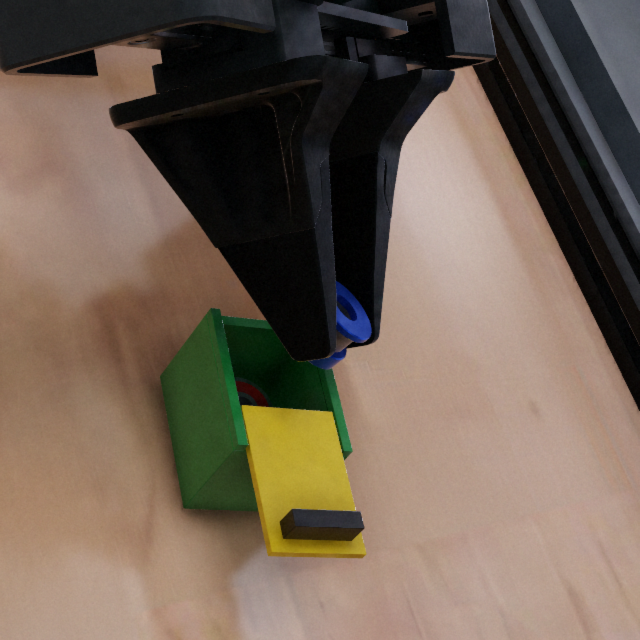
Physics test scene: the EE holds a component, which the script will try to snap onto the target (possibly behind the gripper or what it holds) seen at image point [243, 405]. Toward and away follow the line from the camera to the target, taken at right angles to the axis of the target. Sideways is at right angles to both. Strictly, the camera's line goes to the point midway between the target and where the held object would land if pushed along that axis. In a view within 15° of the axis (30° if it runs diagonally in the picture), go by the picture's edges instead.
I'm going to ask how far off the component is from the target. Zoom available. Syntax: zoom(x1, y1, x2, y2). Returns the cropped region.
zoom(150, 250, 380, 480)
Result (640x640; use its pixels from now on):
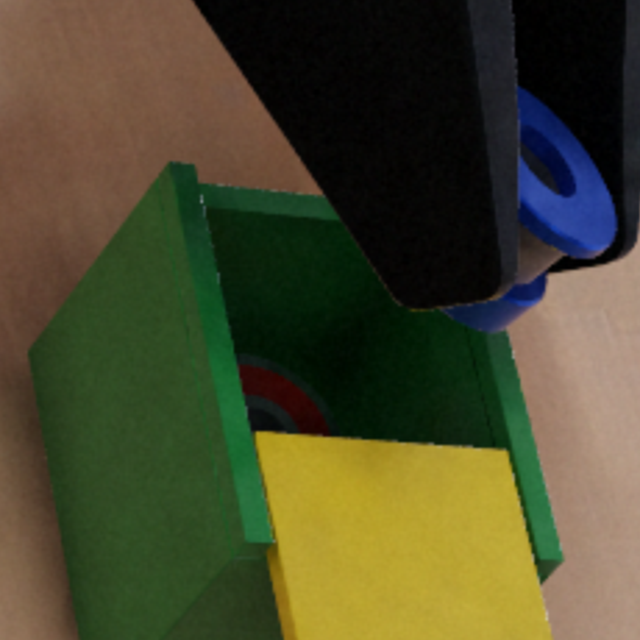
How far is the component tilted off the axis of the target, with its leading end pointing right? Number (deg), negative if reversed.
-10
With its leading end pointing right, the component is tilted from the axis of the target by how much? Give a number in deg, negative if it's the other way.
-10
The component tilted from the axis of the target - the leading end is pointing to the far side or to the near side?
near side
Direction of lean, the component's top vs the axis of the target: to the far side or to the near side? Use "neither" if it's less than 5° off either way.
far side
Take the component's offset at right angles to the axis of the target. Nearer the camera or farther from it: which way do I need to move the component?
Nearer the camera.
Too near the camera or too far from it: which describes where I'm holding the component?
Too far from it.
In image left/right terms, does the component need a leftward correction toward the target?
Yes
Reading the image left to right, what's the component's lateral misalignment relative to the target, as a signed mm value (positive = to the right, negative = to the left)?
+1.5 mm
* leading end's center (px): [437, 247]
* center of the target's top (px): [260, 434]
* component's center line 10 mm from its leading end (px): [513, 185]
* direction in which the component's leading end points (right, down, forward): [-0.71, 0.58, 0.39]
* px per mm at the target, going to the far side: 7.6
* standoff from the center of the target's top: 32.2 mm
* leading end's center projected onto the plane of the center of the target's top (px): [290, 421]
